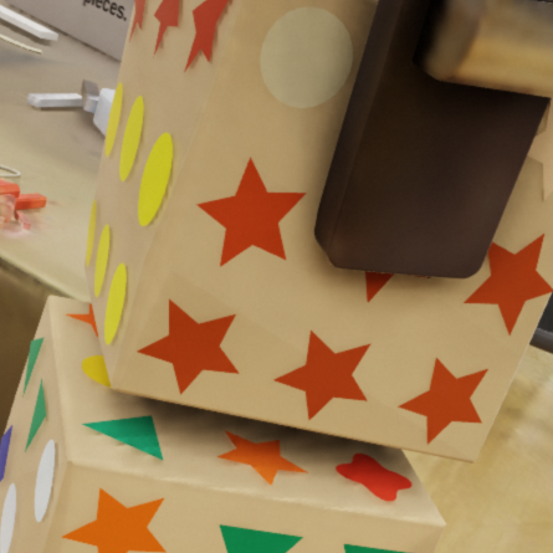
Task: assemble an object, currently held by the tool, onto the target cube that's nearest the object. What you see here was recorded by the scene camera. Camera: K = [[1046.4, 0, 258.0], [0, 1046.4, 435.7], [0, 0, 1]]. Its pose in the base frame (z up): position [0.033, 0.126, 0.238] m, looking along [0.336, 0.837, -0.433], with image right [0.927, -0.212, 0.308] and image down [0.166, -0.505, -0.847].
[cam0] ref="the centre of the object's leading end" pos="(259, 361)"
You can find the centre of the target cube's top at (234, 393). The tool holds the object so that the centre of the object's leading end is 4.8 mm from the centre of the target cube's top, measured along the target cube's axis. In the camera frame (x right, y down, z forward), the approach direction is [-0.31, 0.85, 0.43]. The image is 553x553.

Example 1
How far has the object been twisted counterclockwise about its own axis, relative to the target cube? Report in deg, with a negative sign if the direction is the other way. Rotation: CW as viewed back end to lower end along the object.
-1

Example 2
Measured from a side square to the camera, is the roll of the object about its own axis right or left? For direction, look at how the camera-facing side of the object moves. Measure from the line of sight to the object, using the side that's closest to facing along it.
Right

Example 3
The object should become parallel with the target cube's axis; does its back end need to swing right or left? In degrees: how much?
Right, 1°

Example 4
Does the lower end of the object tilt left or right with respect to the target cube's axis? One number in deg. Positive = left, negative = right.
-1

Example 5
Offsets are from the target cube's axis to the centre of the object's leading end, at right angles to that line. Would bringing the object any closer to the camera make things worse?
No

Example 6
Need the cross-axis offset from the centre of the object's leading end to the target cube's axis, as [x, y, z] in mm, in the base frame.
[-3.7, -3.8, 0.0]

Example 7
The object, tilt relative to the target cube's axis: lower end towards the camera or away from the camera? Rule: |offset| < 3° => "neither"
Towards

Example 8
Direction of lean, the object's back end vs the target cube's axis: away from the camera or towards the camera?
Away

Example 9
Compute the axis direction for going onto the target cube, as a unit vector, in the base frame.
[0.00, 0.00, -1.00]

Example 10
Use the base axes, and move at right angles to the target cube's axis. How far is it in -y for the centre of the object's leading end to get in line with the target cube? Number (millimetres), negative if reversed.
3.8

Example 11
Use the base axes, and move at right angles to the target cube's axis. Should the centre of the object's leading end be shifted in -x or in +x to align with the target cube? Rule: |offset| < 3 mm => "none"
-x

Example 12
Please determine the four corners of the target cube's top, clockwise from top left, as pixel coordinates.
(50, 287), (343, 350), (452, 519), (70, 458)

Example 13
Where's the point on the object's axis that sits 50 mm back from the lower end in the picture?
(363, 47)

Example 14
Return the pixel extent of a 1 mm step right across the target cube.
6.3

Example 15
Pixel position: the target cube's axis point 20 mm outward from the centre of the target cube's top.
(273, 279)

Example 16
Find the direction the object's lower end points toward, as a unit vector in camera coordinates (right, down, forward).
[-0.30, 0.88, 0.36]

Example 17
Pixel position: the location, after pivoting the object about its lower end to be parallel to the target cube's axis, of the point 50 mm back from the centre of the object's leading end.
(369, 50)

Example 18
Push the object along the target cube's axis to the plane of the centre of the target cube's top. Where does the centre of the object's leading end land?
(250, 386)

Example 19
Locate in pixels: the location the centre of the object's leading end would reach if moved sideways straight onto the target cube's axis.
(243, 367)
